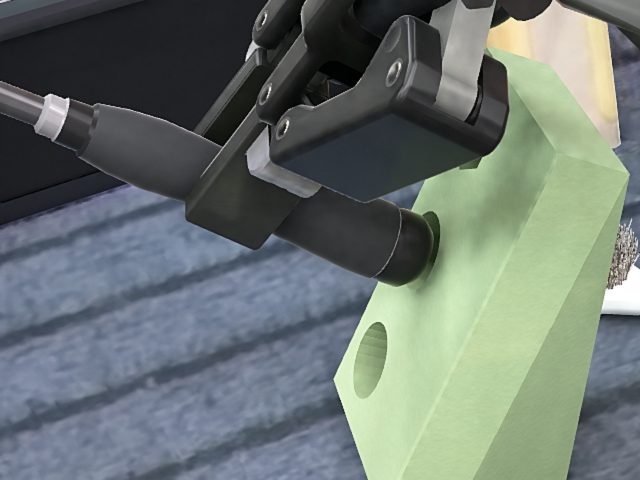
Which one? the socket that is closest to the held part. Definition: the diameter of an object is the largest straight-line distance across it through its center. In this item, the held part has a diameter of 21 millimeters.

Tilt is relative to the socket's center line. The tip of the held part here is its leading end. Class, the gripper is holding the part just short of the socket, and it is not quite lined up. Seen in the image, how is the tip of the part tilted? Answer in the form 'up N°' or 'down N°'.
down 5°
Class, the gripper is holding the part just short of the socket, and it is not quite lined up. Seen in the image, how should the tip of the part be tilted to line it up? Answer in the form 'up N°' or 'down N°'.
up 5°
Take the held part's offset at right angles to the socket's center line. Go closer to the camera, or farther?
Farther.
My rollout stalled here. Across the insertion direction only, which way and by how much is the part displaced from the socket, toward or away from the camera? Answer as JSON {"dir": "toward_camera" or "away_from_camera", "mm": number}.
{"dir": "toward_camera", "mm": 6.2}
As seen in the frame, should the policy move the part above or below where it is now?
Above
